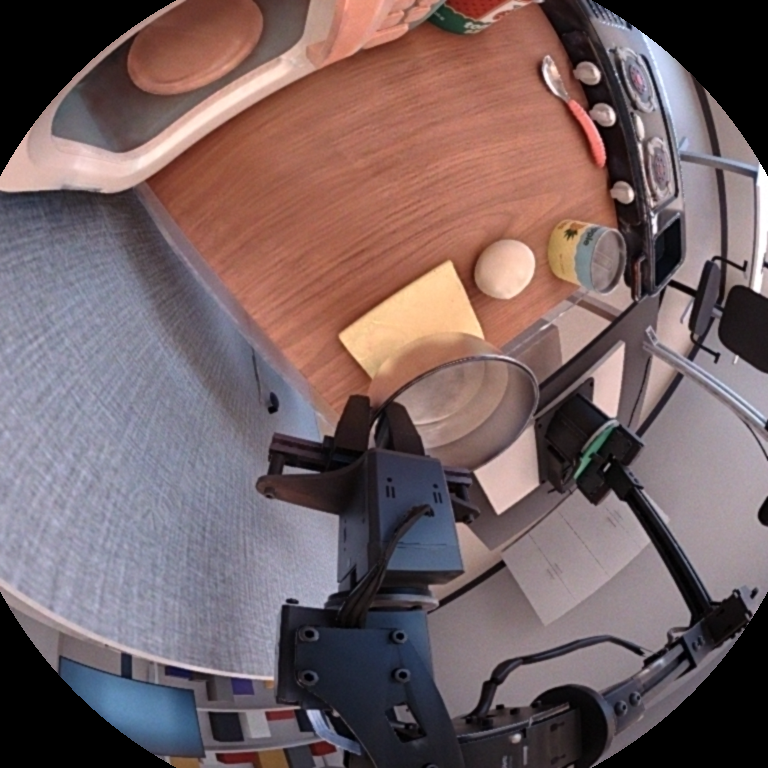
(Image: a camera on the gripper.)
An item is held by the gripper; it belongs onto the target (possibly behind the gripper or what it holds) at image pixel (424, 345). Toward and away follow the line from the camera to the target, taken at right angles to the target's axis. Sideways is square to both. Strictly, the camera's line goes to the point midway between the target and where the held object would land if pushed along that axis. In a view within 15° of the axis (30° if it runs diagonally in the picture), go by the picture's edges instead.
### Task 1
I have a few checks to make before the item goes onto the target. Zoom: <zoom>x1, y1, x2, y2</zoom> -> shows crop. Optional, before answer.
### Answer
<zoom>240, 190, 530, 480</zoom>
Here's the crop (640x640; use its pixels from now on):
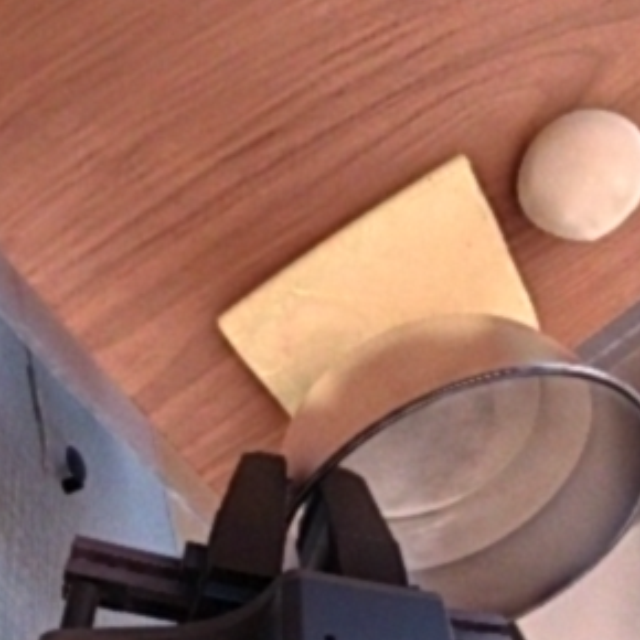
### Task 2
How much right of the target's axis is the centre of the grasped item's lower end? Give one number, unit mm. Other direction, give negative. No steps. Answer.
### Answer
-16.1
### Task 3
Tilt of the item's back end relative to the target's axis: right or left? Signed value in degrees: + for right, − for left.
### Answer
-10
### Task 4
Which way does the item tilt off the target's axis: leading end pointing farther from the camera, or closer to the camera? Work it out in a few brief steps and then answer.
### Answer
Leading end at [424, 428]
30 mm back along its center line: [456, 493]
If it were straight, that would be at [468, 480]
The difference has a component of 3.2 px farther from the camera
At about 2.25 px/mm, that's 3.2 / 2.25 = 1.4 mm
Its back end leans asin(1.4 / 30) = 3° that way, so its leading end points closer to the camera
=> closer
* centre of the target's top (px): [407, 342]
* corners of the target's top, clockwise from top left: [214, 327], [469, 155], [553, 358], [351, 501]
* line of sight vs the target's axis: 36°
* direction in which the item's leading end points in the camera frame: [-0.21, -0.64, 0.74]
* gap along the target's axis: 43.7 mm
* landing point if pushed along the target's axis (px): [374, 369]
